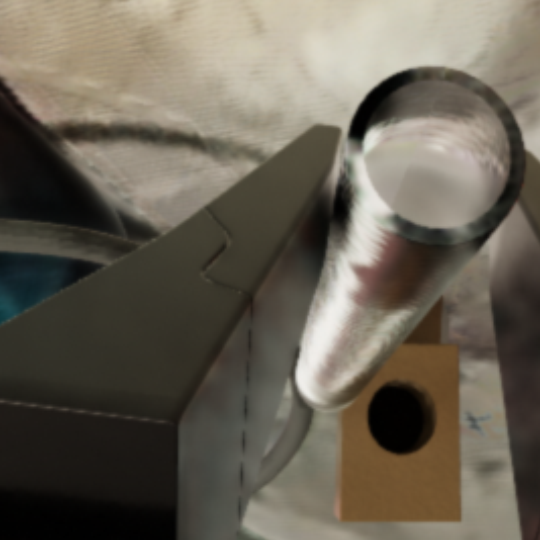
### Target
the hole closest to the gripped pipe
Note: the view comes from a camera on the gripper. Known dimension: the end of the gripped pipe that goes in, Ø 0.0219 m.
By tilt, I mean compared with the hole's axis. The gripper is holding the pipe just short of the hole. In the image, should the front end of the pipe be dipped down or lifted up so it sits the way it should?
up
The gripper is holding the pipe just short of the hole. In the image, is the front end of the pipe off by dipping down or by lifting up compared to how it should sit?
down
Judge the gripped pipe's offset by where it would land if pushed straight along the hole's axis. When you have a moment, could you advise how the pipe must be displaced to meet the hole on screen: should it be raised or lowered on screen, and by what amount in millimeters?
Lowered, 11 mm
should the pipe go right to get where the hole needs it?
yes
